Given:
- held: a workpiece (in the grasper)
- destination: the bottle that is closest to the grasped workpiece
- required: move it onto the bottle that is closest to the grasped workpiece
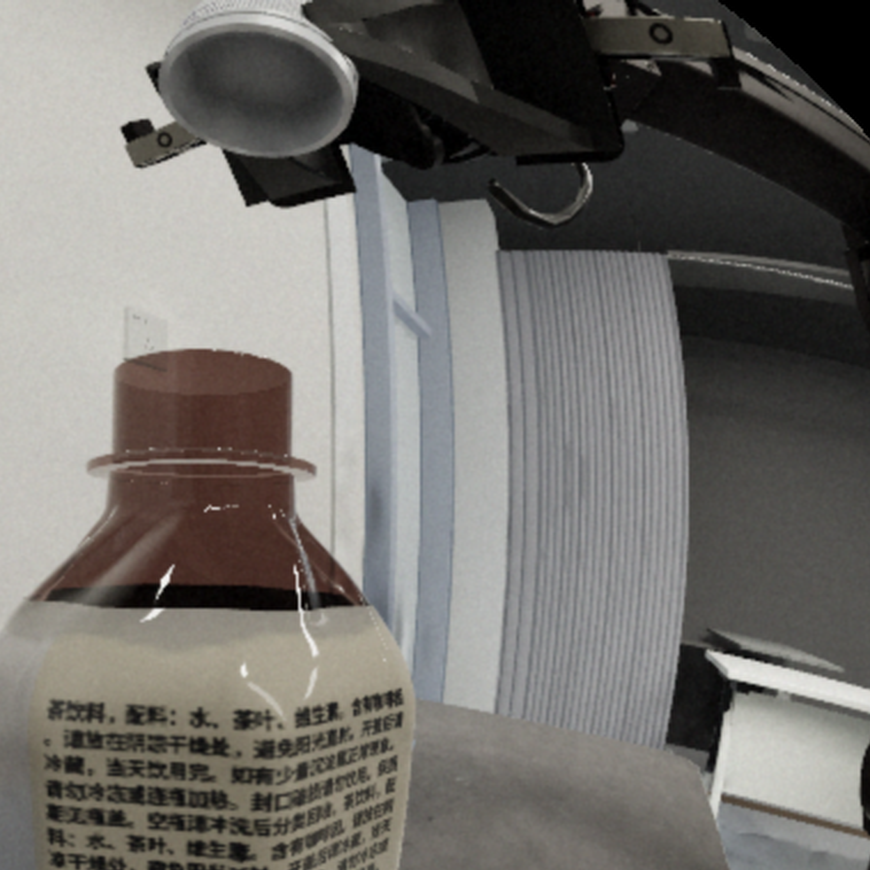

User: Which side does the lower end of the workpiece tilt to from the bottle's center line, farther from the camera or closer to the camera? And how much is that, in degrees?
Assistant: 11° closer

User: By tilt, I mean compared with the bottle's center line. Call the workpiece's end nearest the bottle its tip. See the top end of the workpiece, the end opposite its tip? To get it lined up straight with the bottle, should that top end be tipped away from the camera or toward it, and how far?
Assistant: Toward the camera, 11 degrees.

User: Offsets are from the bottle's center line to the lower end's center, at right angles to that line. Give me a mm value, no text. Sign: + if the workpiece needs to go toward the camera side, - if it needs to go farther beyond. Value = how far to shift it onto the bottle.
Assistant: -2.3

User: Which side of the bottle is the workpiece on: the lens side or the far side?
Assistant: the lens side

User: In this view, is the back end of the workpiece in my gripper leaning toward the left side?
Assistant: No

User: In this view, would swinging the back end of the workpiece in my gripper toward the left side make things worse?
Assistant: No
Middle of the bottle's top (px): [203, 374]
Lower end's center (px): [254, 95]
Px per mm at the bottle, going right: 7.3
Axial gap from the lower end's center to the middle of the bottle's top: 50.2 mm
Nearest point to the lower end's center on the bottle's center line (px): [208, 103]
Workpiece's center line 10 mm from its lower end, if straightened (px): [253, 56]
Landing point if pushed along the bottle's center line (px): [255, 370]
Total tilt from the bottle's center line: 15°
